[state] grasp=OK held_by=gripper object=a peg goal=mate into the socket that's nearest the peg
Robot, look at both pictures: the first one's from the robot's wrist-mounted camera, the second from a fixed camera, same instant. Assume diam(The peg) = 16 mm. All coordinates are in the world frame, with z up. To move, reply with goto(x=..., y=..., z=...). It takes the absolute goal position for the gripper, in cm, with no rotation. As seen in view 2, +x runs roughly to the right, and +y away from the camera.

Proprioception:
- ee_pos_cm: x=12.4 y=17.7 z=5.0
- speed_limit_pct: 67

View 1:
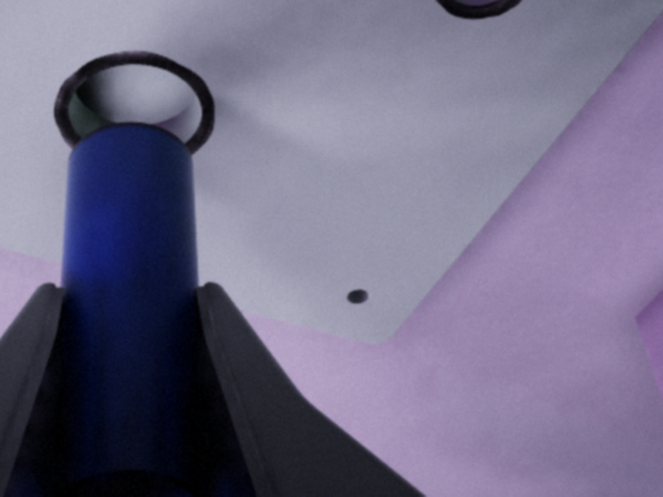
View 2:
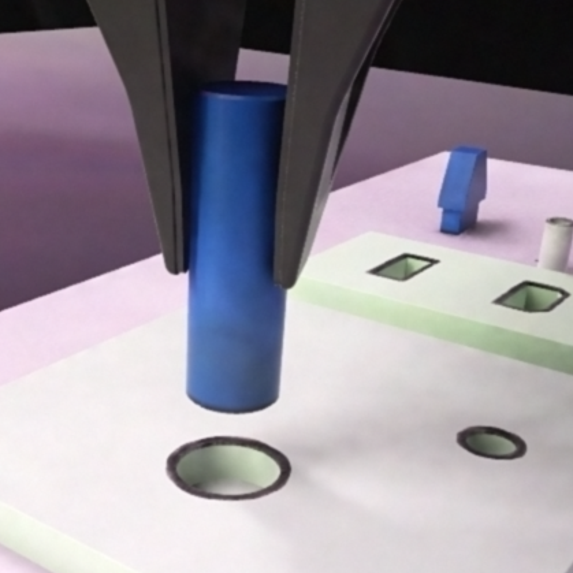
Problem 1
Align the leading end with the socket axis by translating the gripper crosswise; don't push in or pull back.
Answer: goto(x=12.4, y=17.4, z=5.0)
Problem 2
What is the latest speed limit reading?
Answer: 67%
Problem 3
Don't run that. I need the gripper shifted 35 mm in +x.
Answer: goto(x=15.9, y=17.7, z=5.0)
